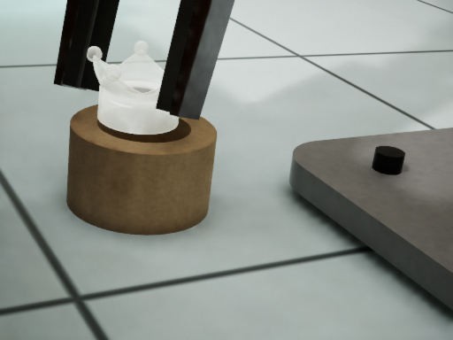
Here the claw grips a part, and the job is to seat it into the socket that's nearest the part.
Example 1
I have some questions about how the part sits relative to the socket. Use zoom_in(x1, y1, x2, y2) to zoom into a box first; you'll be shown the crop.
zoom_in(40, 0, 240, 200)
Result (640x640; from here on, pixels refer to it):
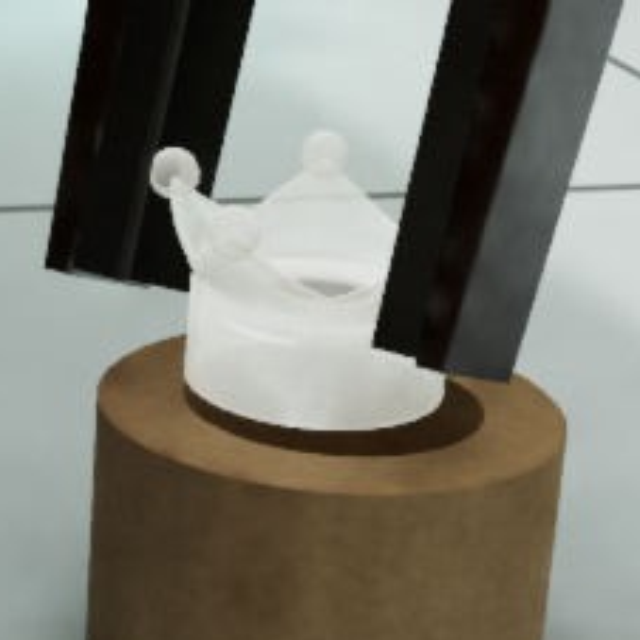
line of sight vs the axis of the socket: 70 degrees
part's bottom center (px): [314, 383]
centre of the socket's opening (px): [334, 401]
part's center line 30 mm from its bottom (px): [331, 190]
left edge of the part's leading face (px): [184, 371]
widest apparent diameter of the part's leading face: 259 px
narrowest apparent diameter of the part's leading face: 90 px
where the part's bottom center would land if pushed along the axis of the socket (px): [313, 401]
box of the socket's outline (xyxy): [183, 350, 484, 457]
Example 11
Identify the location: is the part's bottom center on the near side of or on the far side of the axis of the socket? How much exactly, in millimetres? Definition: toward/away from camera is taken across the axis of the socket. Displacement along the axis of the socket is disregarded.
near side, 1.2 mm
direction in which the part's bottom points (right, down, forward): [-0.12, 0.91, 0.39]
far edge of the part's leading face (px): [318, 340]
